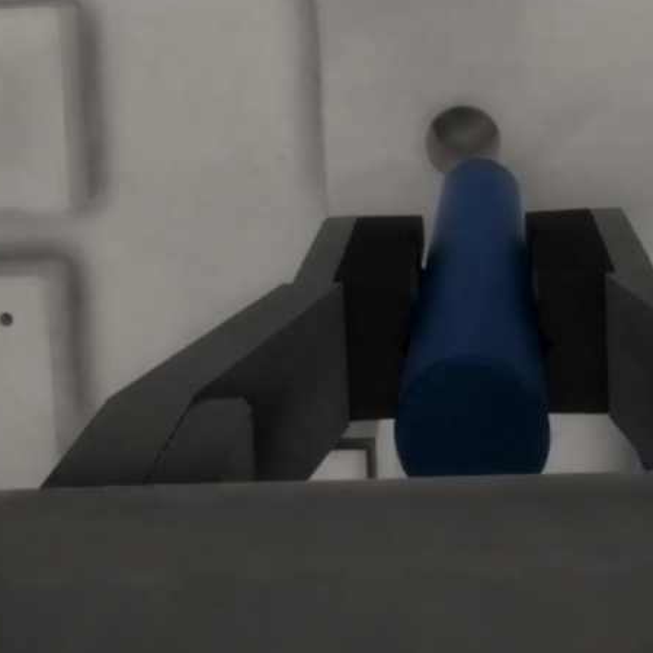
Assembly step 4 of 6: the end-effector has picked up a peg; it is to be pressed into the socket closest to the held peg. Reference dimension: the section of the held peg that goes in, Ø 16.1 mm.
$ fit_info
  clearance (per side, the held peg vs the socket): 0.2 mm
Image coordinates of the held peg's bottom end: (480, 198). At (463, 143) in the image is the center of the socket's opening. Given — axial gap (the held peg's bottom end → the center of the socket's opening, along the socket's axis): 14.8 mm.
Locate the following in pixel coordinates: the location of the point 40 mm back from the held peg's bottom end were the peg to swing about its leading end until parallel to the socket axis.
(476, 373)
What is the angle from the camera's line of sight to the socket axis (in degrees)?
23°
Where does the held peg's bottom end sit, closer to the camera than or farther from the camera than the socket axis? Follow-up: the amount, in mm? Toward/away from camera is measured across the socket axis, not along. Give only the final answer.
Farther, 4.4 mm
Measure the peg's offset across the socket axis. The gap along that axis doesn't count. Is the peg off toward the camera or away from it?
away
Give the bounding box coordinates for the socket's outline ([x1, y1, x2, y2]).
[425, 106, 500, 180]
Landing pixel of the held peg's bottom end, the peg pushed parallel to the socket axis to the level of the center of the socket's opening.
(481, 164)
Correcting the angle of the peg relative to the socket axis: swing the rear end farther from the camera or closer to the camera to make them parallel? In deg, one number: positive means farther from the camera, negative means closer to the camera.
3
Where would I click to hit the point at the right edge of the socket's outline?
(501, 146)
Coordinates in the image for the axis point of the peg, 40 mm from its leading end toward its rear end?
(475, 358)
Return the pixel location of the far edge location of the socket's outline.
(461, 180)
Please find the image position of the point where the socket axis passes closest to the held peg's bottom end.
(460, 175)
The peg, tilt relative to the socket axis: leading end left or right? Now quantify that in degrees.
0°
